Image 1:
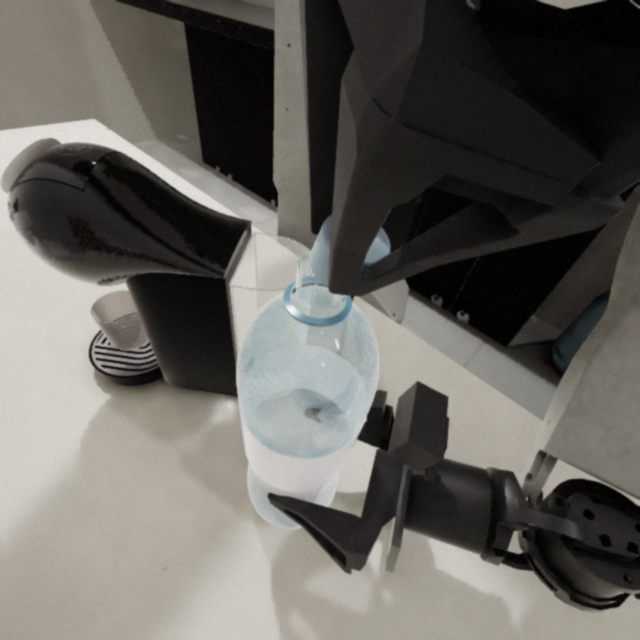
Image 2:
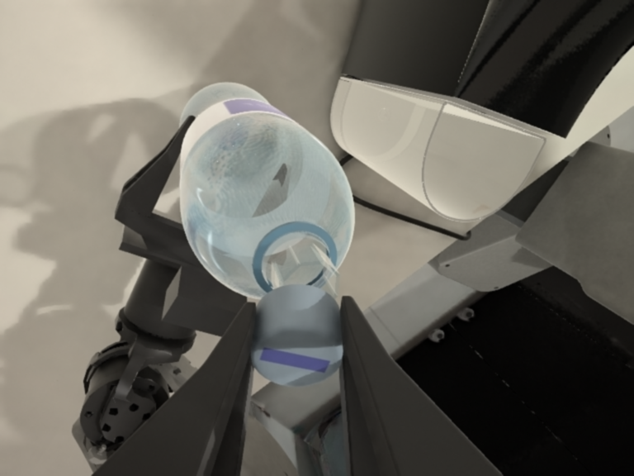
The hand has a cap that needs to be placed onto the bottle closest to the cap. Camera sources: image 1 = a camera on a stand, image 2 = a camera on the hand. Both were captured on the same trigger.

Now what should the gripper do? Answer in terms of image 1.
Tilt the cap's back end 11° left and 12° away from the camera, pivoting on its leading end. Shift the cap 8 mm left and 3 mm away from the camera. Then push it straight on.
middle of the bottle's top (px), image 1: [322, 267]
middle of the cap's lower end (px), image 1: [342, 264]
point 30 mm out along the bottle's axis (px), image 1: [331, 202]
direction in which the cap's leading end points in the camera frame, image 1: [-0.27, 0.48, 0.83]
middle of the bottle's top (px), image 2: [309, 289]
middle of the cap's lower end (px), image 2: [297, 317]
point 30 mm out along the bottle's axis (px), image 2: [339, 347]
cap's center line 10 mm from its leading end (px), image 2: [297, 340]
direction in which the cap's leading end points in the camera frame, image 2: [-0.03, -0.55, 0.84]
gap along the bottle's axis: 5 mm
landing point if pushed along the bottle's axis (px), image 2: [294, 308]
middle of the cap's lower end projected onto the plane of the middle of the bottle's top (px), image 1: [340, 274]
